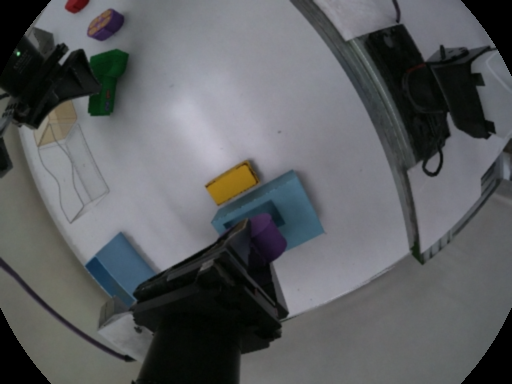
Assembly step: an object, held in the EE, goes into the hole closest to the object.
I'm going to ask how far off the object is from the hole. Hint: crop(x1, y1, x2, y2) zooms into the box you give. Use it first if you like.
crop(200, 150, 330, 280)
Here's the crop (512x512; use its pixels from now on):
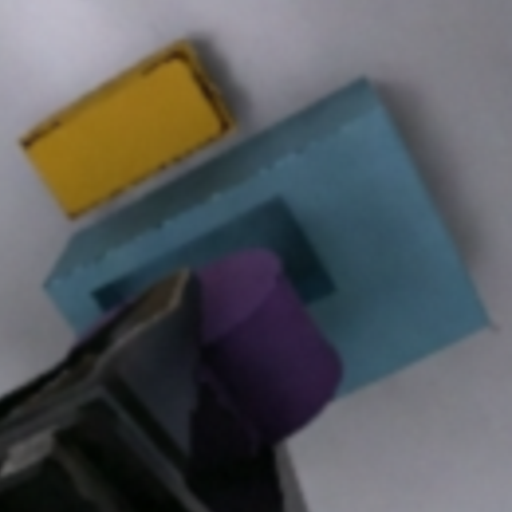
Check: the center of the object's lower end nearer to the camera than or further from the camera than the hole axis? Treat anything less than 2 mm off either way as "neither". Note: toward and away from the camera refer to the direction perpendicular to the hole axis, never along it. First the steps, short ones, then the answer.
Leading end at [210, 321], hole at [212, 292]
Gap along the axis ≈ 28.4 mm
Pushed straight in, it lands at [216, 274]
Its miss has a component of 18.5 px nearer to the camera
Scale that way ≈ 2.93 px/mm
Offset = 18.5 / 2.93 = 6.3 mm
So: nearer
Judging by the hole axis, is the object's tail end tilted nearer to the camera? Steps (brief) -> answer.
If it were straight, the object would be seen about 30° from end-on
It's seen about 37° from end-on
Its tail end leans 37 - 30 = 7° further from the camera, so its leading end points nearer to the camera
So: no
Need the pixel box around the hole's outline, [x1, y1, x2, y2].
[89, 193, 337, 378]
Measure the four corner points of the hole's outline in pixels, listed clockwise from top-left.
[89, 292], [280, 193], [337, 290], [151, 378]
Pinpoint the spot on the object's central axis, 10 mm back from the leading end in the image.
[204, 344]
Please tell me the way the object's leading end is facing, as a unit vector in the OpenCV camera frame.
[0.15, -0.40, 0.90]
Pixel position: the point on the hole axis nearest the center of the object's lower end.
[205, 341]
